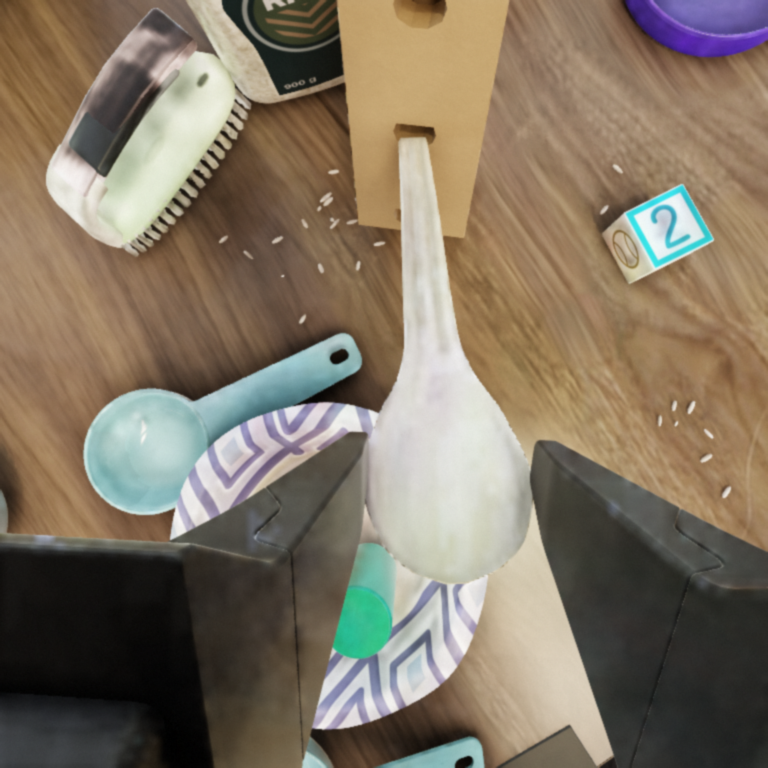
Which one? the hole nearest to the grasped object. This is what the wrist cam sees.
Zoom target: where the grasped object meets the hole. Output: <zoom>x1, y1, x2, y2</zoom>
<zoom>330, 90, 460, 220</zoom>
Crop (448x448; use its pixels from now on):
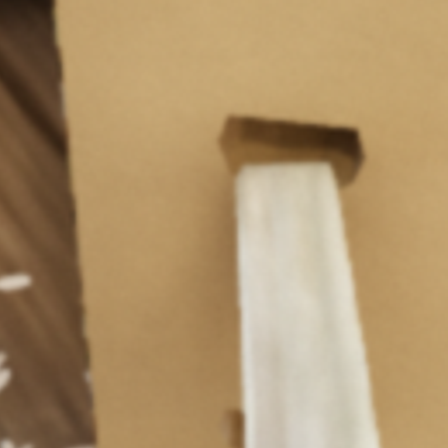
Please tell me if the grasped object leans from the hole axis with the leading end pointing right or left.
Left
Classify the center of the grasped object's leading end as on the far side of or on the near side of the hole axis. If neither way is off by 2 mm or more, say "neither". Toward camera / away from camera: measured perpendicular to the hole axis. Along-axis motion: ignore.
neither
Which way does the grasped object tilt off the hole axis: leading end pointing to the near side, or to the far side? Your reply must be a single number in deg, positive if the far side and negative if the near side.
9
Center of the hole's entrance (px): [290, 159]
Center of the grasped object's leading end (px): [285, 178]
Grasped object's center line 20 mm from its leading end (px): [297, 303]
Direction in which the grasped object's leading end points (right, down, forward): [-0.03, -0.85, 0.52]
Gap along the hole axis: 2.9 mm
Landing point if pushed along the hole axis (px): [289, 158]
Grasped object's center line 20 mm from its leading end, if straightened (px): [253, 323]
